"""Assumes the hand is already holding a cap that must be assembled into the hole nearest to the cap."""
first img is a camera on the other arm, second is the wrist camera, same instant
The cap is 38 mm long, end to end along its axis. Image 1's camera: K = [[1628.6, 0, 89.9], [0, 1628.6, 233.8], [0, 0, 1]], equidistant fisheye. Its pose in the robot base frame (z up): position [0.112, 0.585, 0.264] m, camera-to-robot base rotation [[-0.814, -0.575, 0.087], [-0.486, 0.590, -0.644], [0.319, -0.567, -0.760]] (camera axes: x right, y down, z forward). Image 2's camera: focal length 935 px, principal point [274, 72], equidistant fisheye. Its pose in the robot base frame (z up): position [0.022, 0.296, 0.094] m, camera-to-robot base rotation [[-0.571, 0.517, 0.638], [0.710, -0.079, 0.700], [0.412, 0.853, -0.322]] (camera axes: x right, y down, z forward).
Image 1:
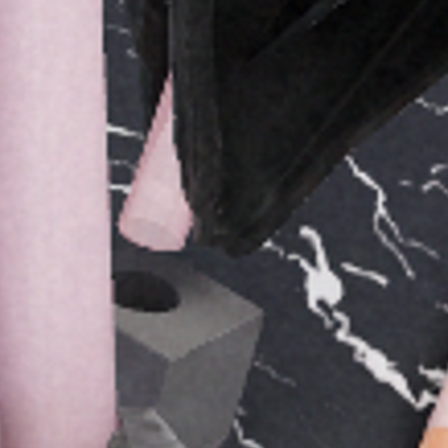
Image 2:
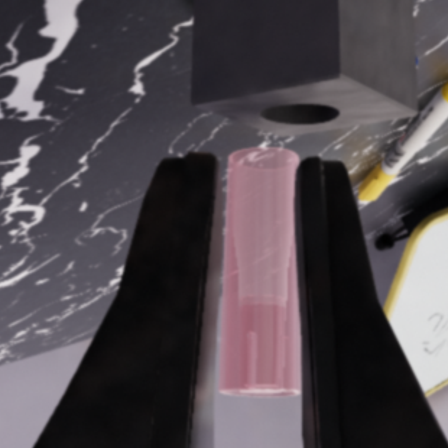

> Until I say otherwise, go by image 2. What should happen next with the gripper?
Swing the cap's tail end 7 deg to the far side, pivoting on its leading end. Move the cap 5.9 mm right and 1.8 mm to the far side. Then slide it straight in.
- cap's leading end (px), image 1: [150, 233]
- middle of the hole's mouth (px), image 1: [141, 291]
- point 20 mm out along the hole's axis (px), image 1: [165, 189]
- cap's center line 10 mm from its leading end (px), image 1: [168, 183]
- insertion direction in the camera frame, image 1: [-0.18, 0.86, 0.48]
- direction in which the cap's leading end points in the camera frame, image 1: [-0.30, 0.85, 0.43]
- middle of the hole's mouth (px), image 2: [300, 114]
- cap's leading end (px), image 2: [264, 158]
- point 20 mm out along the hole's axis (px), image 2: [301, 232]
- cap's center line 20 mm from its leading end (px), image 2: [262, 277]
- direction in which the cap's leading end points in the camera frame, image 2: [0.01, -0.91, 0.42]
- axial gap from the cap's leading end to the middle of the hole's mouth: 8.0 mm
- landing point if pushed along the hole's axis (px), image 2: [265, 111]
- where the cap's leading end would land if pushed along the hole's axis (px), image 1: [140, 273]
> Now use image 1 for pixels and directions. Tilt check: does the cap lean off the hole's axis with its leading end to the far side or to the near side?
near side
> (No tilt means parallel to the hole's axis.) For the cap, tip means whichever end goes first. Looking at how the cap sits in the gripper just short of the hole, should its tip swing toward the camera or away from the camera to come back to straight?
Its tip should swing 3° away from the camera.
